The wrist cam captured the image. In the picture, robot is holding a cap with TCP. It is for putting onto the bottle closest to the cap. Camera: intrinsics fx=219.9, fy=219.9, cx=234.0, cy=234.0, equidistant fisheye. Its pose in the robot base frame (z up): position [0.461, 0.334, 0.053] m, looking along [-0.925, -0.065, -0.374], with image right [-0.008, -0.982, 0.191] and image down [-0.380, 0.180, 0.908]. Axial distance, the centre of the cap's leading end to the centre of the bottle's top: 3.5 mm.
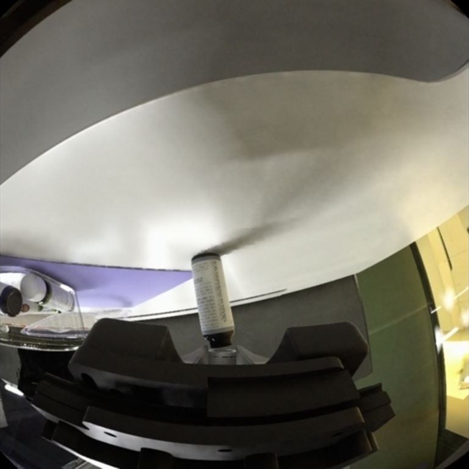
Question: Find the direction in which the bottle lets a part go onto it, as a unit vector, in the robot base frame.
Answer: [0.00, 0.00, -1.00]
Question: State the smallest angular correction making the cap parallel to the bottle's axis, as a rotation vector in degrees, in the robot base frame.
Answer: [12, -1, 0]
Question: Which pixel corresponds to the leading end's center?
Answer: (222, 350)
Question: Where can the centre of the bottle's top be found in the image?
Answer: (221, 346)
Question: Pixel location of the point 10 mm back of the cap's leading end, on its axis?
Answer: (222, 363)
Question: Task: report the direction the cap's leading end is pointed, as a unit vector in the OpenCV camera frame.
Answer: [0.01, -0.92, 0.39]
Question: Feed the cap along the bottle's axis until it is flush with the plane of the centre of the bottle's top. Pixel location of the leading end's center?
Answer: (221, 346)
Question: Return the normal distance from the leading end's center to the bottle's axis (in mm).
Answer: 0.4
